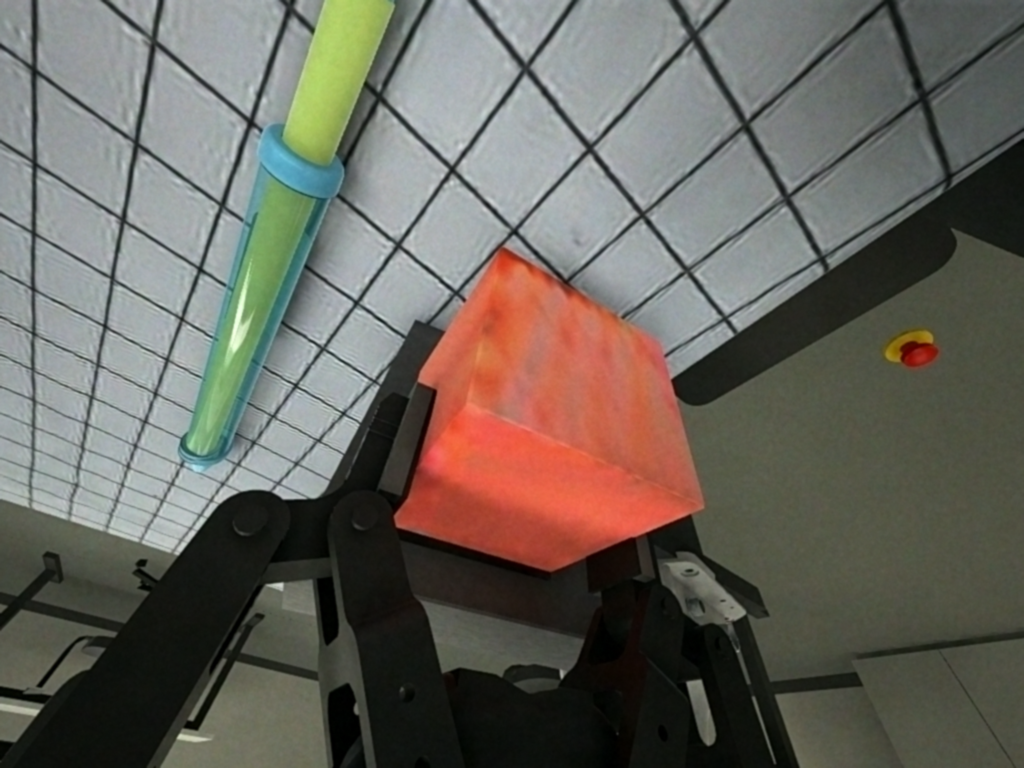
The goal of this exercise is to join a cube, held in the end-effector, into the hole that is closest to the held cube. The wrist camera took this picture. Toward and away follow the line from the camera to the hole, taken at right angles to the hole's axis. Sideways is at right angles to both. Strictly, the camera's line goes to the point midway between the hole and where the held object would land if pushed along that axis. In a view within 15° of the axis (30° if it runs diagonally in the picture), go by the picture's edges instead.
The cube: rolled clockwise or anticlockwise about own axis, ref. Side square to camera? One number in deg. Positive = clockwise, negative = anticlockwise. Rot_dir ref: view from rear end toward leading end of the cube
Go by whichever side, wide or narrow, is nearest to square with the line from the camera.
-31
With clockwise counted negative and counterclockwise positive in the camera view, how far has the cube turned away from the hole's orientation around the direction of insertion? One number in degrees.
+2°
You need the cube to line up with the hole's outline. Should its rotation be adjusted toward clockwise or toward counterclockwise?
It should be adjusted toward clockwise.
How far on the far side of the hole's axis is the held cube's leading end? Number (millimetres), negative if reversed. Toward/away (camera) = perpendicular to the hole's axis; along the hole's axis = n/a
-3.1
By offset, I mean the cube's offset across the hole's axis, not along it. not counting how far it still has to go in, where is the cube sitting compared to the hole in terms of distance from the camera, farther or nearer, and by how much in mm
nearer, 3.1 mm
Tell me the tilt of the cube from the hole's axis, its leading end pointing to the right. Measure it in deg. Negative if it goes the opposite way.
-8
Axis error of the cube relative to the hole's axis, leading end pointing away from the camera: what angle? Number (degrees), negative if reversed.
1
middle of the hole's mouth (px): x=477, y=473
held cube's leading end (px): x=480, y=464
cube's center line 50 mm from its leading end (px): x=549, y=397
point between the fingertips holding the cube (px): x=519, y=444
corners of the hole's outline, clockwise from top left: x=417, y=388, x=553, y=438, x=554, y=582, x=359, y=529
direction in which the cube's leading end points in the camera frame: [-0.51, 0.58, 0.64]
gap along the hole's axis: 10.8 mm
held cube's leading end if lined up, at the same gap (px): x=486, y=460
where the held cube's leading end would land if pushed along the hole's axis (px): x=472, y=477
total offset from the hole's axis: 3.3 mm
